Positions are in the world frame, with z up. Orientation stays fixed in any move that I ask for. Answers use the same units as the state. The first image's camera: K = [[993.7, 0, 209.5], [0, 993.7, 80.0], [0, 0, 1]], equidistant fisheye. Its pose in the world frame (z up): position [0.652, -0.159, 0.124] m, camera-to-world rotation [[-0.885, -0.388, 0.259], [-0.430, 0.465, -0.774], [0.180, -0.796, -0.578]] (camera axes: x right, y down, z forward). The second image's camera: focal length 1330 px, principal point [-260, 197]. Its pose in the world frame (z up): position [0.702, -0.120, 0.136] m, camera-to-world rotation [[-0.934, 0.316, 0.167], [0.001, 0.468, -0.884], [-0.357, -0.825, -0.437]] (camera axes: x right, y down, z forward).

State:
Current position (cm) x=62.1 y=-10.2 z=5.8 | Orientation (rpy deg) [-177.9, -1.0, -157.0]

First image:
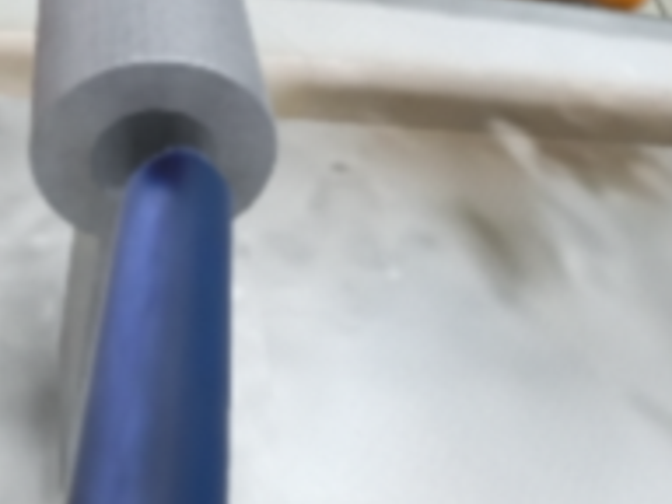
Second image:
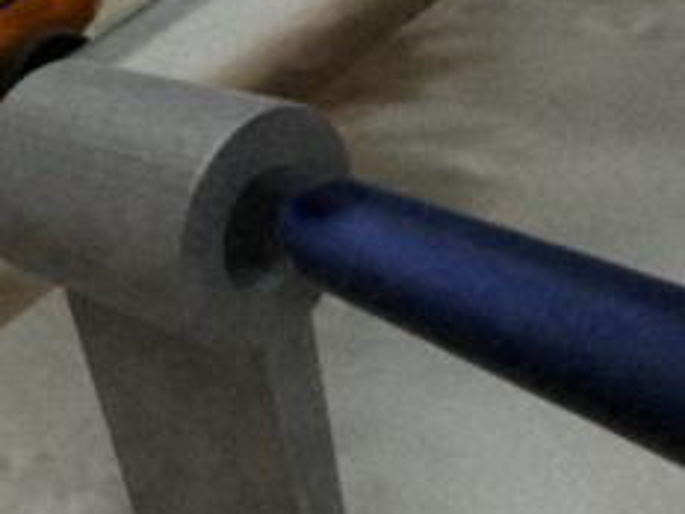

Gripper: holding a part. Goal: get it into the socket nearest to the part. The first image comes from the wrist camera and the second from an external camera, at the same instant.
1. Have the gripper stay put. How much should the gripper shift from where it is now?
x=0.0 y=0.0 z=0.0
